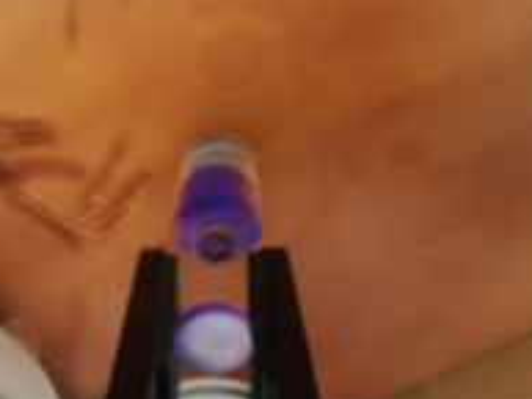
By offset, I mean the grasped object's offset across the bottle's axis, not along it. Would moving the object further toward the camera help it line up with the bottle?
No

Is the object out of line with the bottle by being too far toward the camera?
Yes
